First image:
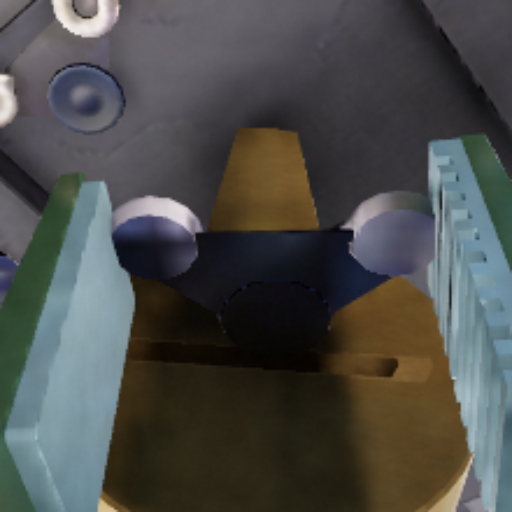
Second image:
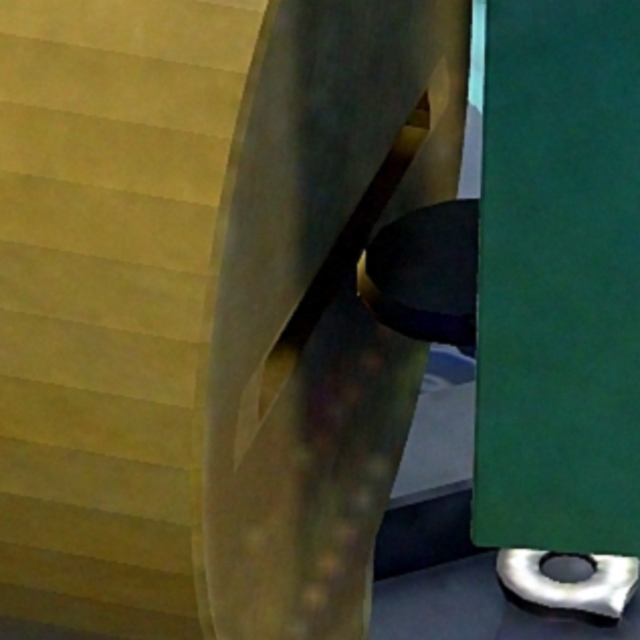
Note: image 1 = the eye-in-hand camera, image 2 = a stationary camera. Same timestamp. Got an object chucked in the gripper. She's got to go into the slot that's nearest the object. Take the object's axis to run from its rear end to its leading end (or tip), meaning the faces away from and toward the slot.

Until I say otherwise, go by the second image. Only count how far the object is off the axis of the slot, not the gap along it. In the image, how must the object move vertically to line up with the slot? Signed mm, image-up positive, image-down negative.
+1.4 mm

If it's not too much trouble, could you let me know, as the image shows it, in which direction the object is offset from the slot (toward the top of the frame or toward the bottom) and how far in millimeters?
Toward the bottom of the frame, 1.4 mm

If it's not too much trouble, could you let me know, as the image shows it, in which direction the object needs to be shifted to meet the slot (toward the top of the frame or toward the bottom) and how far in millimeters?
Toward the top of the frame, 1.4 mm

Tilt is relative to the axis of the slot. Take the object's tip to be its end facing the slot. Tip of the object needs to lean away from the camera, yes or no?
Yes

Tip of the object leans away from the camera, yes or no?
No

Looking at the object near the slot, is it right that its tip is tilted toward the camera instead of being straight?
Yes

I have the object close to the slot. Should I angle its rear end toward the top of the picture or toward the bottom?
Bottom

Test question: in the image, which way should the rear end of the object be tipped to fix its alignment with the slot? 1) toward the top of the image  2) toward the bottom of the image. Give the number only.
2

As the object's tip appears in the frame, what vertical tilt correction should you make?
Tip tilted up

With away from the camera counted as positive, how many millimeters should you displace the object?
2.0 mm

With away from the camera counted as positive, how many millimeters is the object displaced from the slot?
-2.0 mm
